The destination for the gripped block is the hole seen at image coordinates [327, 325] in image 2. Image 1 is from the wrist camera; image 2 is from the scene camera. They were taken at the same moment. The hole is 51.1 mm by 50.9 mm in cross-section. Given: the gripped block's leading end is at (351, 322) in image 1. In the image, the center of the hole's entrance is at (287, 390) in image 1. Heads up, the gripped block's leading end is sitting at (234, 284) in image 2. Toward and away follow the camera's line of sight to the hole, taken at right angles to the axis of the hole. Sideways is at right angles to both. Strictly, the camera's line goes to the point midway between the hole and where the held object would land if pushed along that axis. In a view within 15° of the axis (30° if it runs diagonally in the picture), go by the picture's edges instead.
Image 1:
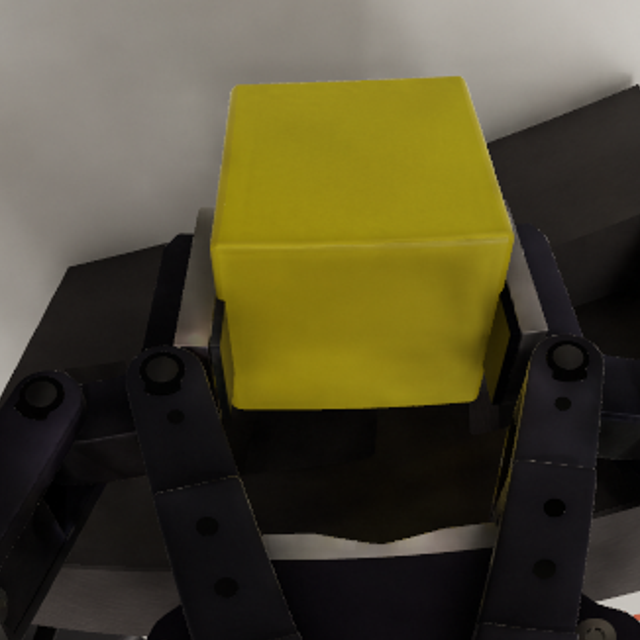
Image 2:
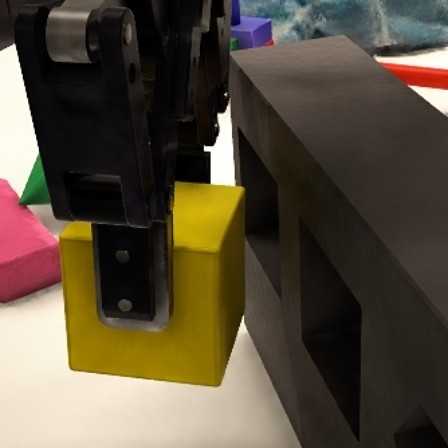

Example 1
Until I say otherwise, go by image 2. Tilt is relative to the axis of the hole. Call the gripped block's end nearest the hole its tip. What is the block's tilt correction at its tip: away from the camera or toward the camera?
The tip needs 19° away from the camera.

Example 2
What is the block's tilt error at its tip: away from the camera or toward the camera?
The tip is off by 19° toward the camera.

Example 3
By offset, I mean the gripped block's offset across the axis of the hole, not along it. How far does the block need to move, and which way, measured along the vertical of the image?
18.9 mm toward the bottom

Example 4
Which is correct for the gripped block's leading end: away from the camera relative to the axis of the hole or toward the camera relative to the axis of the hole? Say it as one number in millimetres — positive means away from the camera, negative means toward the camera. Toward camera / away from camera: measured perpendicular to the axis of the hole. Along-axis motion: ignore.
20.1

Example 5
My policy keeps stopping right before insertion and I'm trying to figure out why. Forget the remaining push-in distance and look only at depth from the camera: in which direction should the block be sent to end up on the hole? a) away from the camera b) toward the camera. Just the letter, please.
b

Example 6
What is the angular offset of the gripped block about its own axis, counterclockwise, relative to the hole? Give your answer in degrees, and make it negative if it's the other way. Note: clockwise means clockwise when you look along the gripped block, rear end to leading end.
6

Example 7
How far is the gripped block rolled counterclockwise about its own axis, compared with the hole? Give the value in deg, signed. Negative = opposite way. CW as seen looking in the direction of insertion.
6

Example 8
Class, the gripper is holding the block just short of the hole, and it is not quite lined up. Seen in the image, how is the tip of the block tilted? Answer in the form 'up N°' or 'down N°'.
down 18°

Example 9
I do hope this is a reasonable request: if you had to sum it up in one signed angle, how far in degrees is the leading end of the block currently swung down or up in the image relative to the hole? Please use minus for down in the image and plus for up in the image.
-18°

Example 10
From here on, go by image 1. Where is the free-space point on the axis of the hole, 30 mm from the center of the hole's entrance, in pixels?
(228, 317)

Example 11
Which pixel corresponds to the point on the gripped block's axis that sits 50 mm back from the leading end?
(355, 151)

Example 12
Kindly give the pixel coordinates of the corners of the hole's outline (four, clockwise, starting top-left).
(221, 335), (385, 297), (374, 456), (180, 481)

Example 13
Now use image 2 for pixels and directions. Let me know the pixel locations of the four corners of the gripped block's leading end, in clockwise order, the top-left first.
(248, 186), (246, 310), (220, 391), (220, 250)

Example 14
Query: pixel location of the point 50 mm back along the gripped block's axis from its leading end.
(89, 269)

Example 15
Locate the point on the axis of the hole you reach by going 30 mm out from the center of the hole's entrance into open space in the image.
(233, 347)

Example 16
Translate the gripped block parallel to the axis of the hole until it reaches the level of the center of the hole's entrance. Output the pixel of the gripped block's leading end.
(297, 270)

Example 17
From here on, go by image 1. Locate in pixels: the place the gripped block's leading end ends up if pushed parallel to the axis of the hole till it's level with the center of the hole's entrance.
(388, 376)

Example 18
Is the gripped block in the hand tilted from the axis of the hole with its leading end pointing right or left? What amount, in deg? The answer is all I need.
Left, 20 deg
